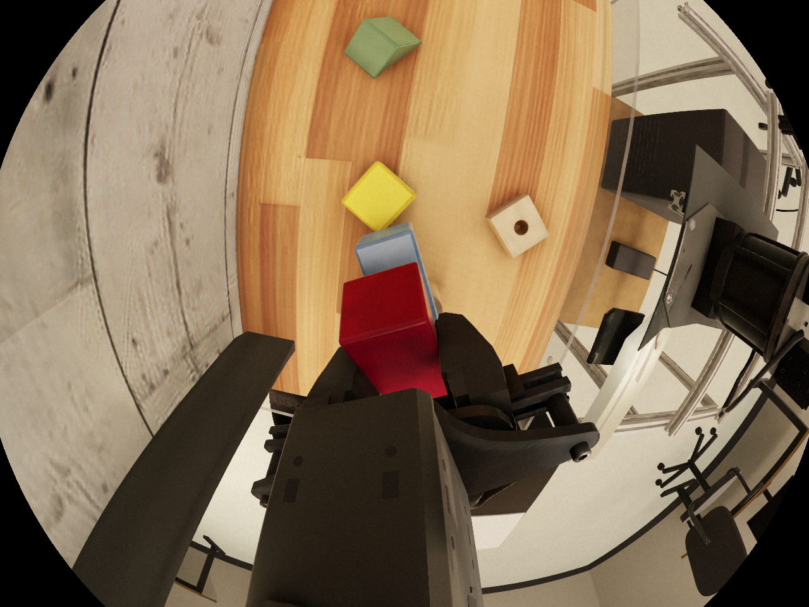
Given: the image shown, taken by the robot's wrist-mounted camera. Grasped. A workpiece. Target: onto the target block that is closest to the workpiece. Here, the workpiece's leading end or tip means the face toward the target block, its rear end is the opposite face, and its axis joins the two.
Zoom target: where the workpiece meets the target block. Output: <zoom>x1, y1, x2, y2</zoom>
<zoom>270, 200, 510, 440</zoom>
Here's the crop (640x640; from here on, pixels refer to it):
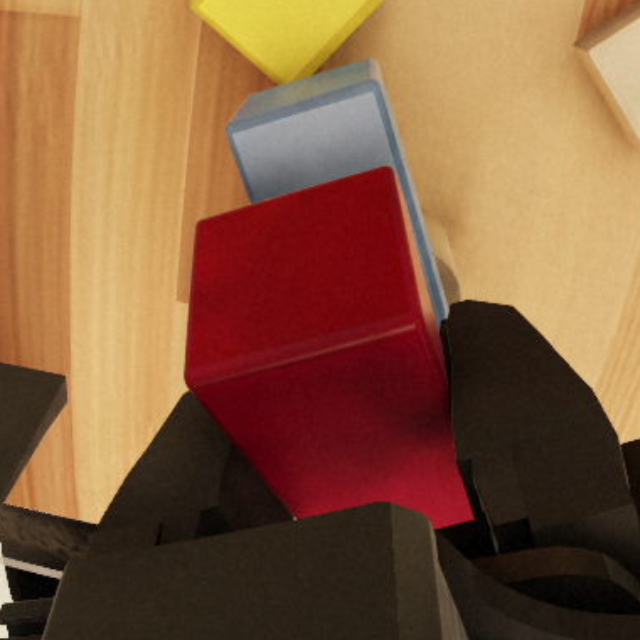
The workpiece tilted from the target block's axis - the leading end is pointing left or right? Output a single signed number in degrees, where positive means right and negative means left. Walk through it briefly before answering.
Leading end at (350, 320)
20 mm back along its center line: (363, 422)
If it were straight, that would be at (348, 385)
The difference has a component of 16.7 px right
At about 6.9 px/mm, that's 16.7 / 6.9 = 2.4 mm
Its rear end leans asin(2.4 / 20) = 7° that way, so its leading end points left
So: -7
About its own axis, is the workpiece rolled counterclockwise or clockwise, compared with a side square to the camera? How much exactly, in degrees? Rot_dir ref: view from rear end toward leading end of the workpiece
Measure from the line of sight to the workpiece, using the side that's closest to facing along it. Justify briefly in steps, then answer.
Across its leading end, its midline runs from (268, 341) to (436, 298)
Square to the camera, that would run from (263, 330) to (438, 310)
So it's rolled about 12° counterclockwise
So: 12 deg counterclockwise
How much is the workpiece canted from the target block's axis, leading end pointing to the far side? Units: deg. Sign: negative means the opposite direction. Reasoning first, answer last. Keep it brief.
Leading end at (350, 320)
20 mm back along its center line: (363, 422)
If it were straight, that would be at (348, 385)
The difference has a component of 42.1 px to the far side
At about 5.72 px/mm, that's 42.1 / 5.72 = 7.4 mm
Its rear end leans asin(7.4 / 20) = 22° that way, so its leading end points to the near side
So: -22
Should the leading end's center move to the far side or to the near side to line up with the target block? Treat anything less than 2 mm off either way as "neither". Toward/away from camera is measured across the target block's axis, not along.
Near side
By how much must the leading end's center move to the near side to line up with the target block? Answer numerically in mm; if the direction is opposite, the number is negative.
+5.0
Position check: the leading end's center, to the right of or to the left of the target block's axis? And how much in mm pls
0.5 mm right
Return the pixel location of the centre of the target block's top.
(350, 263)
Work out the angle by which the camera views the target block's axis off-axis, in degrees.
23
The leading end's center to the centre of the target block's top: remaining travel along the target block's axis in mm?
12.4 mm
